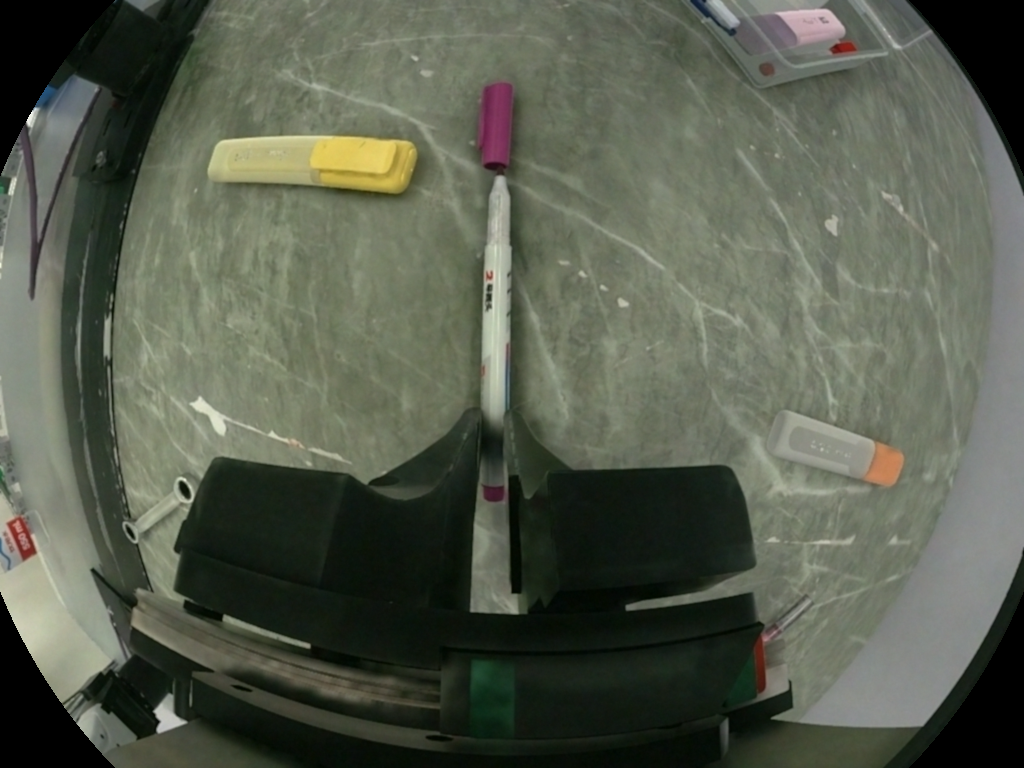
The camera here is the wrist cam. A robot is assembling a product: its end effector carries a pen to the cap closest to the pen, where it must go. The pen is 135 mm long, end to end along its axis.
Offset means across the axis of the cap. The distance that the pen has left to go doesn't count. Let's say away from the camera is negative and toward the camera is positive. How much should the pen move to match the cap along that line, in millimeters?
-4.5 mm
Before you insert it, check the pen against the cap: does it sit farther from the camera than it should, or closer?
Closer
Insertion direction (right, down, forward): [0.04, -0.98, -0.18]
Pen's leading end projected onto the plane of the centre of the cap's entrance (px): [500, 162]
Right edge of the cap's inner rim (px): [506, 166]
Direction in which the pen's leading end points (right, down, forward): [0.02, -0.99, -0.12]
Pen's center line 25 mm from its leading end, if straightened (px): [497, 223]
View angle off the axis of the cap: 68°
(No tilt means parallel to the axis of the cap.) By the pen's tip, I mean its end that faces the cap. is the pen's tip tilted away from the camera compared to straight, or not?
yes
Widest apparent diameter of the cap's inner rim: 23 px
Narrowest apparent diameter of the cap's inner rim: 8 px
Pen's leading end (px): [500, 165]
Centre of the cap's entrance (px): [495, 166]
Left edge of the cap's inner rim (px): [483, 166]
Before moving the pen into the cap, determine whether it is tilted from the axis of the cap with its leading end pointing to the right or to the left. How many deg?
Left, 1°
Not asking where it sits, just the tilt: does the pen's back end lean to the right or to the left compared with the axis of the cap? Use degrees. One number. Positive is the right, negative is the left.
1
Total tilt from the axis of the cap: 4°
